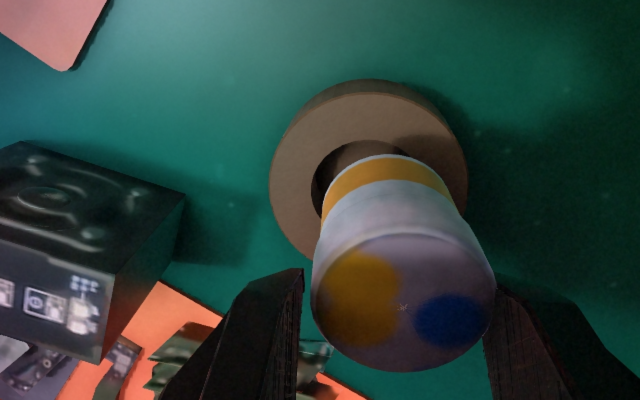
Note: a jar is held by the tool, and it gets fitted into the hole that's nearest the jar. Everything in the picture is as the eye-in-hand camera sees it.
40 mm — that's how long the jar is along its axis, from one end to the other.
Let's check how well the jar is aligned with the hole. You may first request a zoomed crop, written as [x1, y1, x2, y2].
[260, 50, 580, 370]
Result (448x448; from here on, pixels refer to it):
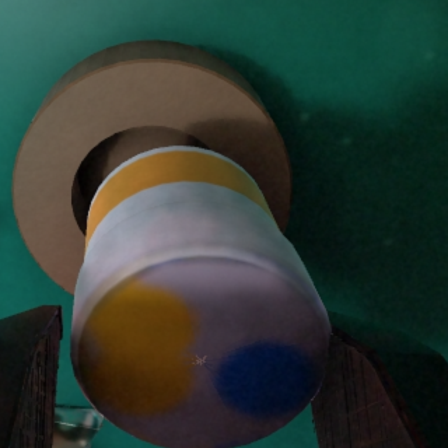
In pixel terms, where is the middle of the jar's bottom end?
[176, 224]
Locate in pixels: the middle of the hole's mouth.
[149, 199]
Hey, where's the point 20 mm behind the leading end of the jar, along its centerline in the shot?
[183, 282]
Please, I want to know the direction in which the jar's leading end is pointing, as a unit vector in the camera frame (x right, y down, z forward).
[0.06, -0.43, 0.90]
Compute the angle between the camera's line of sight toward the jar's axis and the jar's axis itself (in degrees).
27°
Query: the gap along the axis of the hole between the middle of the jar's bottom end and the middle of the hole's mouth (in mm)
21.8 mm
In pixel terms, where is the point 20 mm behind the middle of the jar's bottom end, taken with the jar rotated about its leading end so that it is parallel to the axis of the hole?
[181, 278]
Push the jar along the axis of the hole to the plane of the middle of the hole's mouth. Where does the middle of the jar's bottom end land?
[172, 180]
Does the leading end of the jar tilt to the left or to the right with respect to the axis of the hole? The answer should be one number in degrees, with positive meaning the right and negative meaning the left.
-1
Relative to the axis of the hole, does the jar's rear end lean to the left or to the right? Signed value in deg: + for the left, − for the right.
-1
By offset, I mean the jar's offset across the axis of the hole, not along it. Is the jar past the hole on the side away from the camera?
No
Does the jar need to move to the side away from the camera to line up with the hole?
Yes
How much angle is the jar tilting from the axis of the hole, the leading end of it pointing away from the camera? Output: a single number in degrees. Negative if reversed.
-2
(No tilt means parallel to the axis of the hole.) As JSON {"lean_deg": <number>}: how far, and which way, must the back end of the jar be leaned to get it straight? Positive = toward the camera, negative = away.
{"lean_deg": 2}
